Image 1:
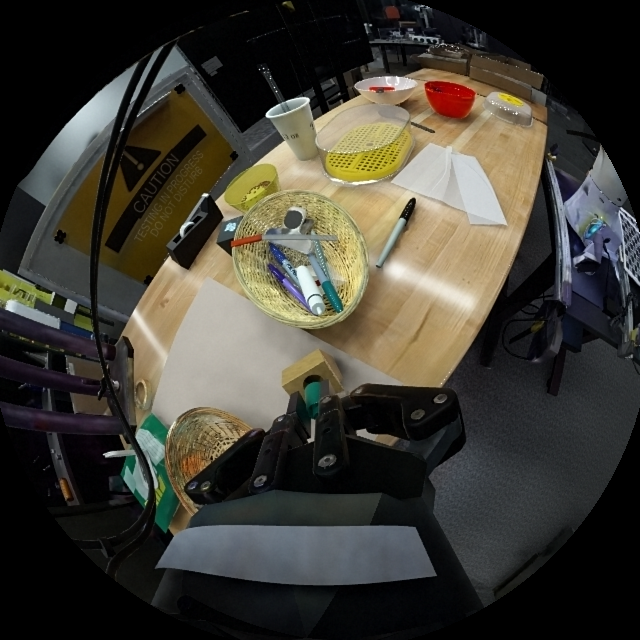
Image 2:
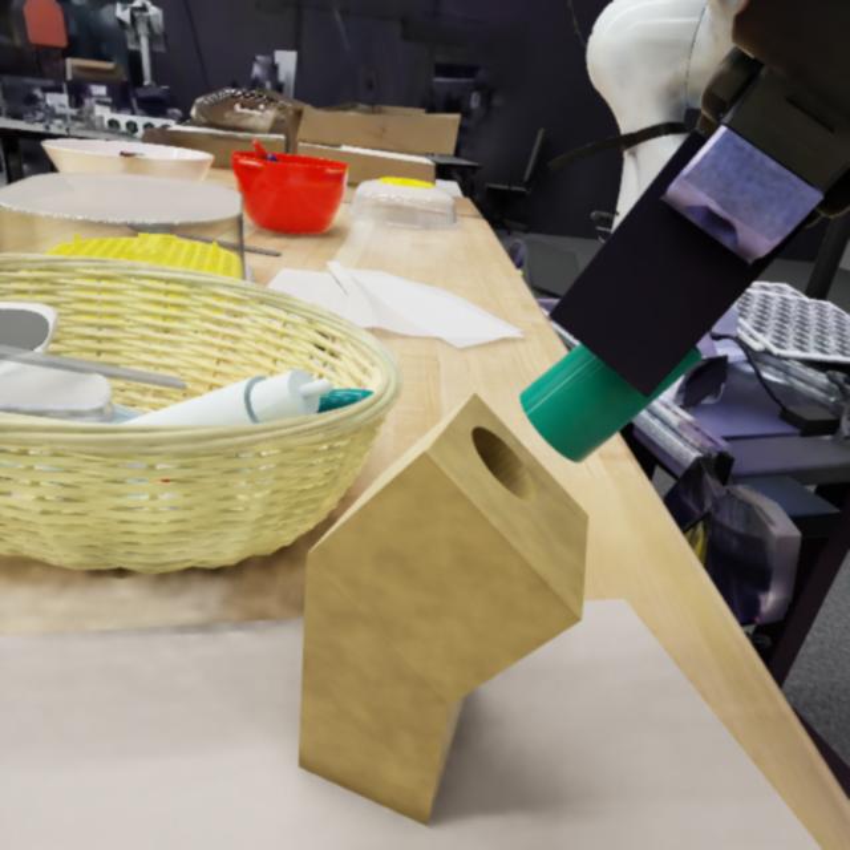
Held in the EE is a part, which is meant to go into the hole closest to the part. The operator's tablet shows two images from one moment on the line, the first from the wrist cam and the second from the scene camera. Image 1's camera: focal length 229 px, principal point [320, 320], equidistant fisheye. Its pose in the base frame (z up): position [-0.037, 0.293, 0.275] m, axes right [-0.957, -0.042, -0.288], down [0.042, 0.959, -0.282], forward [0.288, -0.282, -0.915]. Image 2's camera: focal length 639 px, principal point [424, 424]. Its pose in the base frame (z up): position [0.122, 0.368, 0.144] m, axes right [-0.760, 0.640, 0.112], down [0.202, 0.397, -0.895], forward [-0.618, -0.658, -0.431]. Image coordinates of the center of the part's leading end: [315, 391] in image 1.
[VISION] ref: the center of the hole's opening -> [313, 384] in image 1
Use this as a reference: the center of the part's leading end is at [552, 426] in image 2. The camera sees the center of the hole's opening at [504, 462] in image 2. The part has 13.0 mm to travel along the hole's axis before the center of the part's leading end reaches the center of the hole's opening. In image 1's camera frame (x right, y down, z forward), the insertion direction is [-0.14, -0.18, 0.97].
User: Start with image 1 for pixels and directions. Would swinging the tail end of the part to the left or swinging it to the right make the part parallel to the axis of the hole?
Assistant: Right
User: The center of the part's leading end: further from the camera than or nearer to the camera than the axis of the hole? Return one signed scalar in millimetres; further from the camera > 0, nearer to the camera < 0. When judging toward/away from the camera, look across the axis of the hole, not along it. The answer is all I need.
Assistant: +0.4
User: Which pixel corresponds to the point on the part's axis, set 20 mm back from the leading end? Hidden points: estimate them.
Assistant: [317, 404]
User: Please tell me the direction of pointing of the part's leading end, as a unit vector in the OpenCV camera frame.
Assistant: [-0.08, -0.19, 0.98]
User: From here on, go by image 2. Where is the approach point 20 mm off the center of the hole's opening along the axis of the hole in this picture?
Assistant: [577, 403]
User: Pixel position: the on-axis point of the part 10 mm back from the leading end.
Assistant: [589, 394]
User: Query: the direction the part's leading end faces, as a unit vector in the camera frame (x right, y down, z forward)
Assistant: [-0.65, 0.62, 0.44]
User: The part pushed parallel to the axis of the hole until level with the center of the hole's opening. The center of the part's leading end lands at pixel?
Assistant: [505, 464]
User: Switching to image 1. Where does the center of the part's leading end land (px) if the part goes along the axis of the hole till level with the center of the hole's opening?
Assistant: [313, 384]
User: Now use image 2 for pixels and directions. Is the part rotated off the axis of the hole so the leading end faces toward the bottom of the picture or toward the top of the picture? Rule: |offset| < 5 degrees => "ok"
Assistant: ok
